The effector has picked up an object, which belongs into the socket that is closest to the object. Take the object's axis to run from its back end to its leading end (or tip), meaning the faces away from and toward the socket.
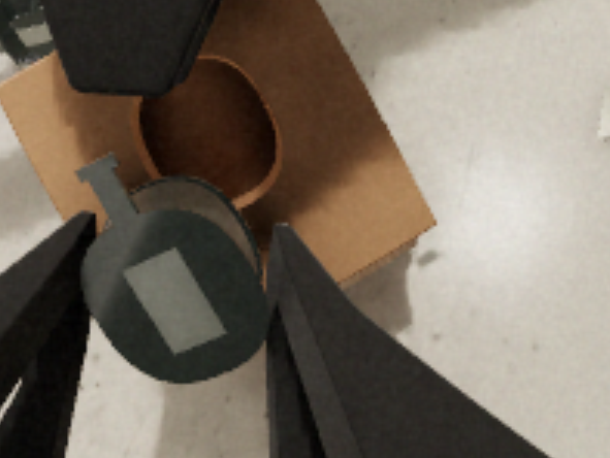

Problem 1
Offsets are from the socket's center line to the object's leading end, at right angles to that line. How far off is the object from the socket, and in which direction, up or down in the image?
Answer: 23.0 mm down
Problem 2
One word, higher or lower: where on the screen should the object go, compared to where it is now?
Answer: higher
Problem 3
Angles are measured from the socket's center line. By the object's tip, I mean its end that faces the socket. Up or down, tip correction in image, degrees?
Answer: Down 7°
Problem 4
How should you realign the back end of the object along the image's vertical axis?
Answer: Tilt it up
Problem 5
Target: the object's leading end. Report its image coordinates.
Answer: (183, 255)
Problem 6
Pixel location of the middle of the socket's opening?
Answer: (206, 136)
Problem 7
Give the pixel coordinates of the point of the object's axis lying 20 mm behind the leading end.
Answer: (175, 302)
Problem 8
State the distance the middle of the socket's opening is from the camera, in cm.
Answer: 12.2 cm
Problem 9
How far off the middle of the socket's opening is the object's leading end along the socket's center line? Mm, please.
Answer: Unclear when looking along the axis: roughly 3 to 16 mm. A side view would help.
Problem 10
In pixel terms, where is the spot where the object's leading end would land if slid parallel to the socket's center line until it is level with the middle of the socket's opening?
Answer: (186, 242)
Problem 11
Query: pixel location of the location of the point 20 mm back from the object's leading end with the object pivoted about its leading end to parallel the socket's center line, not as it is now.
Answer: (175, 289)
